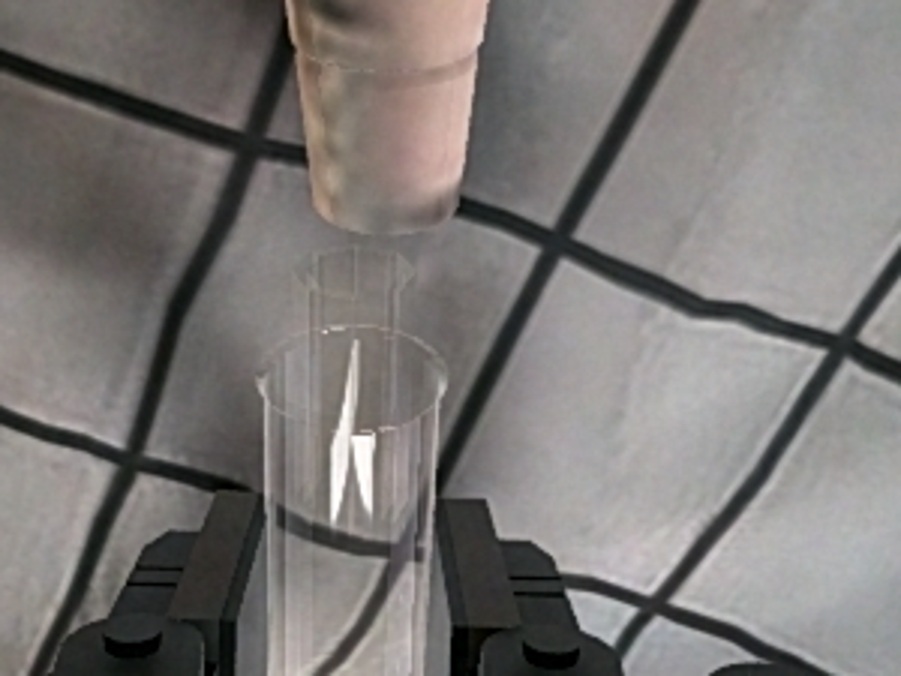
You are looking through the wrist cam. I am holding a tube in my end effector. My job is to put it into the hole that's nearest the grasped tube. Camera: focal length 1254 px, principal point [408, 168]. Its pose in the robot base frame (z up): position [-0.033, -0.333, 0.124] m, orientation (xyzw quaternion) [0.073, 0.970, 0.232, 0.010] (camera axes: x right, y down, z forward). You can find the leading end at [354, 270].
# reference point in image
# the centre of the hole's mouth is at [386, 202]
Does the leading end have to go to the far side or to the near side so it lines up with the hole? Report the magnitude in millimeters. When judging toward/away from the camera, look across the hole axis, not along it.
0 mm
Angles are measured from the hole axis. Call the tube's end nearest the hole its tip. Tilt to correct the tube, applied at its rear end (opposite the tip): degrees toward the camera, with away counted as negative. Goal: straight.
-3°
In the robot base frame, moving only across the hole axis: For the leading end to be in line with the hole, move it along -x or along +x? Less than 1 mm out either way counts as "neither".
-x
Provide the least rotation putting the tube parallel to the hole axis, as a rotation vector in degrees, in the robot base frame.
[-3, 0, 1]
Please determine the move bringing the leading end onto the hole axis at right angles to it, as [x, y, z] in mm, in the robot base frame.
[-3.2, 0.5, 0.2]
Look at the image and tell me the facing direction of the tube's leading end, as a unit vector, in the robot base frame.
[-0.18, -0.98, -0.07]
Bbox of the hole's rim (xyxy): [320, 174, 450, 232]
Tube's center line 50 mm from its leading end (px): [347, 640]
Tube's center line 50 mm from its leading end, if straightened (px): [358, 624]
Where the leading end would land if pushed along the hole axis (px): [354, 201]
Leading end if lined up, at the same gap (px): [385, 271]
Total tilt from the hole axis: 3°
